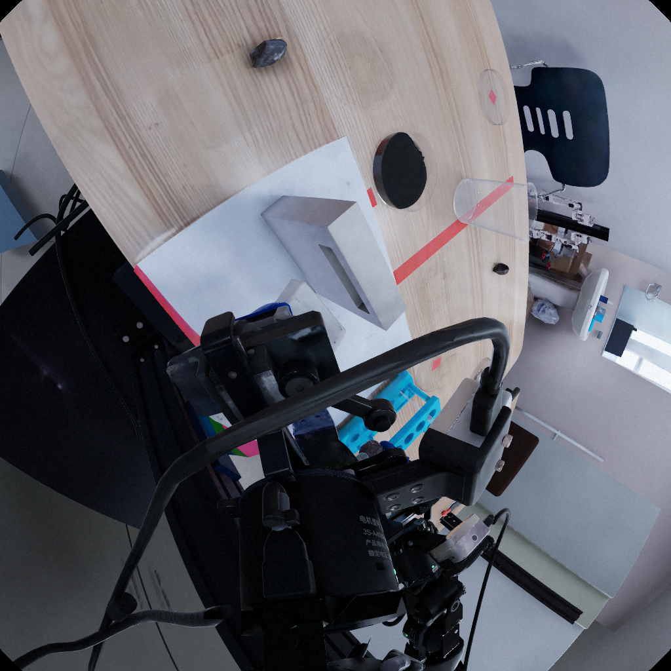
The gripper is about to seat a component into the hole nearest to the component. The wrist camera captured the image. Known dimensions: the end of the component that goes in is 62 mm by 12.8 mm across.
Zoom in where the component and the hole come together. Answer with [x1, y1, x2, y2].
[240, 210, 410, 380]
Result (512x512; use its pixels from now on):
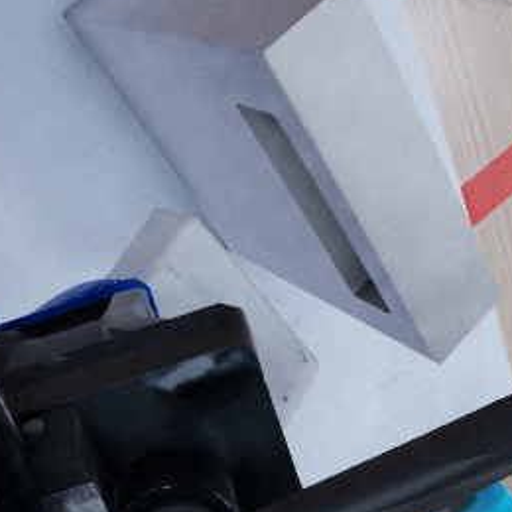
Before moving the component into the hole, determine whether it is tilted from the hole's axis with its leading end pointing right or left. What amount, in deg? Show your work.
Leading end at x=248, y=289
10 mm back along its center line: x=225, y=323
If it were straight, that would be at x=218, y=319
The difference has a component of 8.2 px right
At about 4.35 px/mm, that's 8.2 / 4.35 = 1.9 mm
Its back end leans asin(1.9 / 10) = 11° that way, so its leading end points left
Final answer: Left, 11 degrees
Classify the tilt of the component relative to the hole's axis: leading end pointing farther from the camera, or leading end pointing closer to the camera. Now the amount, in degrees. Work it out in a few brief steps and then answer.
If it were straight, the component would be seen about 78° from end-on
It's seen about 71° from end-on
Its back end leans 78 - 71 = 7° closer to the camera, so its leading end points farther from the camera
Final answer: Farther, 7 degrees
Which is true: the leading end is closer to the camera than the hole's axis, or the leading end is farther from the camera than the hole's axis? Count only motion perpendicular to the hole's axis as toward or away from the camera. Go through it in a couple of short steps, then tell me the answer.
Leading end at x=248, y=289, hole at x=319, y=215
Gap along the axis ≈ 21.1 mm
Pushed straight in, it lands at x=310, y=227
Its miss has a component of 14.9 px farther from the camera
Scale that way ≈ 1.31 px/mm
Offset = 14.9 / 1.31 = 11.4 mm
Final answer: Farther
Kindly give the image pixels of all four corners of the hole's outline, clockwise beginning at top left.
x=233, y=102, x=275, y=114, x=393, y=316, x=353, y=295
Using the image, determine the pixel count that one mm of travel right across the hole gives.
4.4
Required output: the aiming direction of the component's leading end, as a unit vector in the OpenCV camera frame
[0.51, -0.82, 0.27]
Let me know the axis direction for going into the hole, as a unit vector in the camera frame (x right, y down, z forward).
[0.68, -0.71, 0.17]
